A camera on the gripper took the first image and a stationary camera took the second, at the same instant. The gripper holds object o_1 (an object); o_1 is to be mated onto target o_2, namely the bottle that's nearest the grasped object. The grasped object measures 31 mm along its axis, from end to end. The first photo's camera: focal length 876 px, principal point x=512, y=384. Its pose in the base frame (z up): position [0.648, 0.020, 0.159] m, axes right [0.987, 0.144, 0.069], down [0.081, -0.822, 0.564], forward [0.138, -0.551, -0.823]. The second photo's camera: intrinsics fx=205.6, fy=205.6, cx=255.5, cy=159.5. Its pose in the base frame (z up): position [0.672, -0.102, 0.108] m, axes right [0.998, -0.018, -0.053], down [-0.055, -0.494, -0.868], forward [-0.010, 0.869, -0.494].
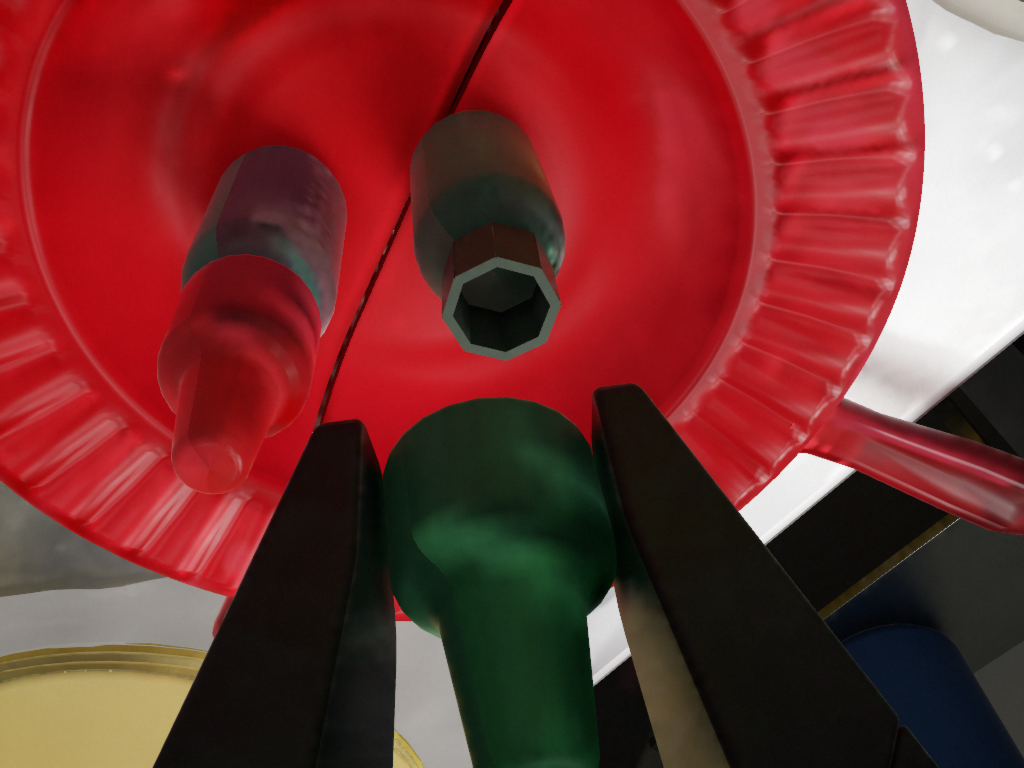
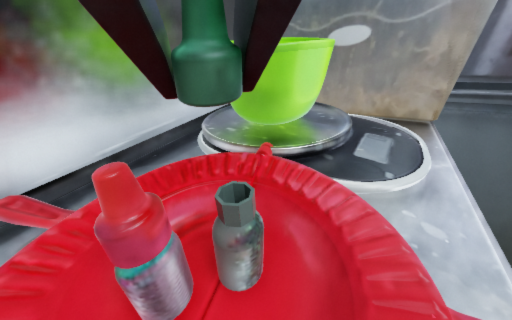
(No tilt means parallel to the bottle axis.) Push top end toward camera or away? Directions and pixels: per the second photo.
away
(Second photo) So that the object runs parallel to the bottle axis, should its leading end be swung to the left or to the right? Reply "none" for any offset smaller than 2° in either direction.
none
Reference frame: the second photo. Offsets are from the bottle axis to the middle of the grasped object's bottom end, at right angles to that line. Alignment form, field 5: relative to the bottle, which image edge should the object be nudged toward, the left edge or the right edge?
Right edge
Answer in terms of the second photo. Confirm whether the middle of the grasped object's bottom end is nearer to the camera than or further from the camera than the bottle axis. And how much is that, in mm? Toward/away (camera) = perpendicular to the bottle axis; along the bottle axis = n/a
4 mm further
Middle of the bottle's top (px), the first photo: x=501, y=310
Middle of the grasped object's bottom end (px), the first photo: x=488, y=468
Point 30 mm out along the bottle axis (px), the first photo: x=517, y=451
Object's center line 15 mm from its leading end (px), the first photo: x=500, y=598
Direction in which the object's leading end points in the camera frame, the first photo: [-0.09, -0.65, 0.75]
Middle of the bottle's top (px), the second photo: x=234, y=192
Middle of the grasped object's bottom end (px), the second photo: x=211, y=96
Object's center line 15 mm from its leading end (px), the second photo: x=203, y=43
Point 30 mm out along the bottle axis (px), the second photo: x=224, y=119
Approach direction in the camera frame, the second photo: [0.05, 0.87, 0.49]
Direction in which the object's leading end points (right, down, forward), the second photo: [0.01, 0.81, 0.58]
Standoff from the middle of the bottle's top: 37 mm
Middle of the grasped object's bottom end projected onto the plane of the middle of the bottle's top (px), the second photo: x=225, y=188
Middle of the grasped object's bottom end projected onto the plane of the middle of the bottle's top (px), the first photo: x=474, y=288
